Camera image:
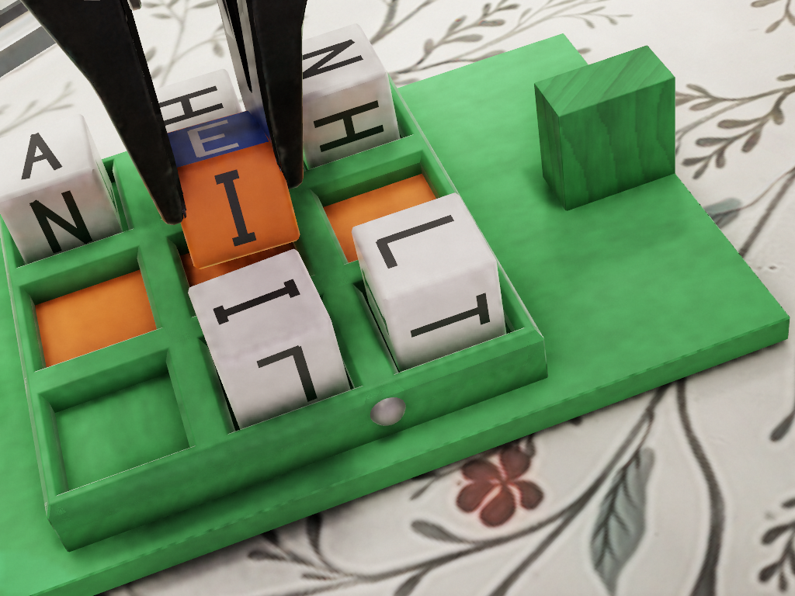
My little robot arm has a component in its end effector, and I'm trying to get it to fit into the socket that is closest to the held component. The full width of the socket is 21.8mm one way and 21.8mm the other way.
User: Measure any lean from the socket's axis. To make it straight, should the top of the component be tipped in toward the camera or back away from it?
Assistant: It should be tipped 15 degrees in toward the camera.
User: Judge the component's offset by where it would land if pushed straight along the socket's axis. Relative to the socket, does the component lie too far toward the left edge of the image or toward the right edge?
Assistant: It lies too far toward the right edge.
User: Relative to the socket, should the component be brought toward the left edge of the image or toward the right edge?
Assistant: It should be brought toward the left edge.
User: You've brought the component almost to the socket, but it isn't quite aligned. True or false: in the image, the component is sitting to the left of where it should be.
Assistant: False
